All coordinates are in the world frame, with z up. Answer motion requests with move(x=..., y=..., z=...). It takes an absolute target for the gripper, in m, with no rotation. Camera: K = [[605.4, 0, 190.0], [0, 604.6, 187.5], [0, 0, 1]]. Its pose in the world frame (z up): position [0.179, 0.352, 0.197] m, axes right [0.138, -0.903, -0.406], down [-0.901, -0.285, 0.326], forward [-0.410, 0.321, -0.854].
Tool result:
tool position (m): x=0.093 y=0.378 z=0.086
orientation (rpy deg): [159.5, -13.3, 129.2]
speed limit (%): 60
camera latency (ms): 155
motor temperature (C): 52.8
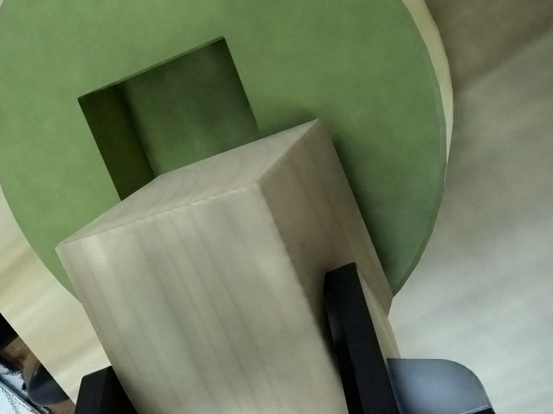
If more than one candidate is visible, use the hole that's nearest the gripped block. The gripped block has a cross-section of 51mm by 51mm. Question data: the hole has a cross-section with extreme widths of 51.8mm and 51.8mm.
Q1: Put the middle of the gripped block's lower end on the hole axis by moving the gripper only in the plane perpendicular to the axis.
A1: move(x=0.106, y=0.411, z=0.086)
